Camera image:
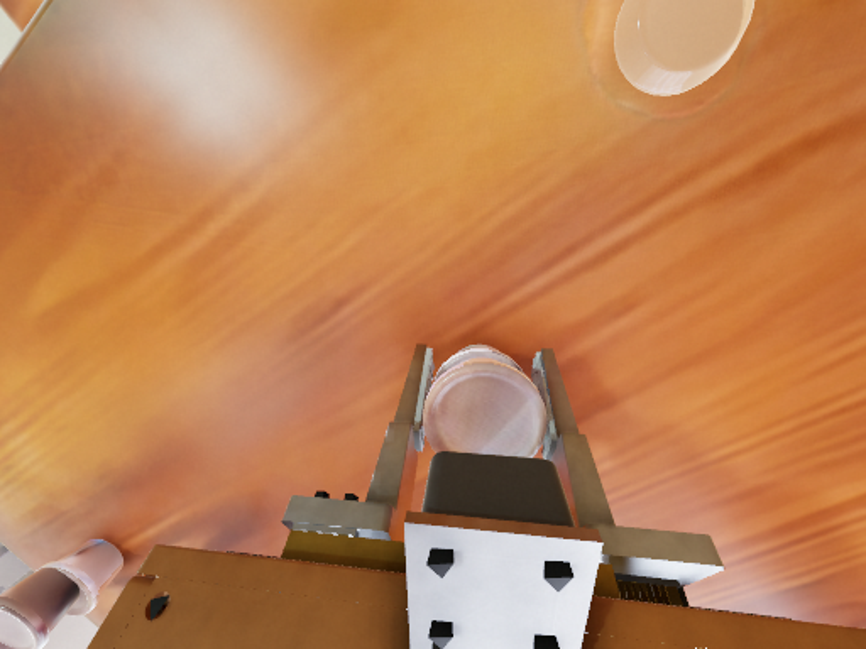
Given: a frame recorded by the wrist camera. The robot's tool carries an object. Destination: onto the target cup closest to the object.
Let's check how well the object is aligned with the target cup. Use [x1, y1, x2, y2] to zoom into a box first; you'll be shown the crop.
[350, 260, 550, 460]
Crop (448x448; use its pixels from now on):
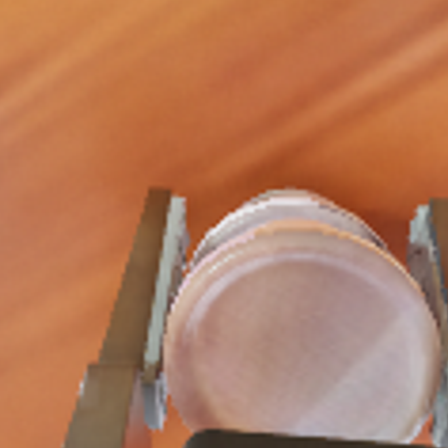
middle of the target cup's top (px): [292, 308]
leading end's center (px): [295, 296]
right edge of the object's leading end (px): [381, 293]
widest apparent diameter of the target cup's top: 221 px
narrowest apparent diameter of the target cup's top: 197 px
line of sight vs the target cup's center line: 28 degrees
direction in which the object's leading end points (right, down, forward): [0.12, -0.20, 0.97]
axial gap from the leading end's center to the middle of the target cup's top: 3.8 mm
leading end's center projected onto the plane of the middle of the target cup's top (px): [294, 286]
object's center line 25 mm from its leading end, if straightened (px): [300, 375]
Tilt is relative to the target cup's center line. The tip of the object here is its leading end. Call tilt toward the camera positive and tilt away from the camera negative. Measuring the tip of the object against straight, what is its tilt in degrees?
-4°
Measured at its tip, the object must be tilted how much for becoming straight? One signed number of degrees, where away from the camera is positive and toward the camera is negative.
-4°
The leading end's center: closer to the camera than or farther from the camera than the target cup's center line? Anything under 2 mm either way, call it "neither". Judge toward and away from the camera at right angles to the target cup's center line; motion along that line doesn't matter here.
closer
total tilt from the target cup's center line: 4 degrees
